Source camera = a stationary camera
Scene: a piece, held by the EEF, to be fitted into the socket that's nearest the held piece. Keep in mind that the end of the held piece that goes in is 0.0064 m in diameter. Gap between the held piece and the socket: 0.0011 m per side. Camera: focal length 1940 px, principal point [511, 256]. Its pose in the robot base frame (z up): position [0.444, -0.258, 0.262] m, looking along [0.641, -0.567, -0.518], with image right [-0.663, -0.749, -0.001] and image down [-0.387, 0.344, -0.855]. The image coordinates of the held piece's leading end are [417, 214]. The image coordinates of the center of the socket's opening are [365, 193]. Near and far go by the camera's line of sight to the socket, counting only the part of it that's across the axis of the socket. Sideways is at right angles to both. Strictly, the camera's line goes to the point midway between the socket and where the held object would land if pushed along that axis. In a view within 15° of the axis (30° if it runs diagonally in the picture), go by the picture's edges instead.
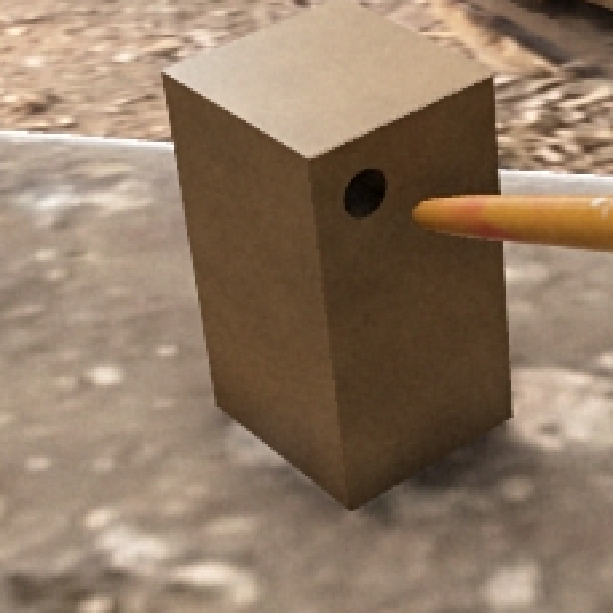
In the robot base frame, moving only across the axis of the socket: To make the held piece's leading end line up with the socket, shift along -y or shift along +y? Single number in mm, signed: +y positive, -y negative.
5.7

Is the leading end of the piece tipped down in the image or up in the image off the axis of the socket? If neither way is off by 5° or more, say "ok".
down

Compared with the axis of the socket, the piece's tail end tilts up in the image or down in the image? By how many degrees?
16° up

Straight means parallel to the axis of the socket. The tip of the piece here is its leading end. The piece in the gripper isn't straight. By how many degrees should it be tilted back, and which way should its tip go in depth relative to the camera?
14°, tip toward the camera

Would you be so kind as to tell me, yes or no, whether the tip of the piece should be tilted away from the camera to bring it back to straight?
No

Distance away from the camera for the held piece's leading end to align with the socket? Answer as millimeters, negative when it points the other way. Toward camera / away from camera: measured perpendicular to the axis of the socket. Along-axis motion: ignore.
-6.6

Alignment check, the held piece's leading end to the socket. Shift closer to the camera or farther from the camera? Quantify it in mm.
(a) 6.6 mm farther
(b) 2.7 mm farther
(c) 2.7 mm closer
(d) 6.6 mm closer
d

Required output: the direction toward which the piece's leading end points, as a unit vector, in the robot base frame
[0.93, 0.02, -0.36]
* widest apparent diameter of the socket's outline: 54 px
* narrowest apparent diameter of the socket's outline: 38 px
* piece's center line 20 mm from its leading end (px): [496, 218]
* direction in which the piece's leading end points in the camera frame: [-0.63, -0.05, 0.78]
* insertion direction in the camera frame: [-0.66, -0.39, 0.64]
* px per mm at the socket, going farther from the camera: 4.5
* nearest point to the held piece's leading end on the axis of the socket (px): [388, 206]
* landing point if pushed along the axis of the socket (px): [394, 200]
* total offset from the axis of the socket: 6.7 mm
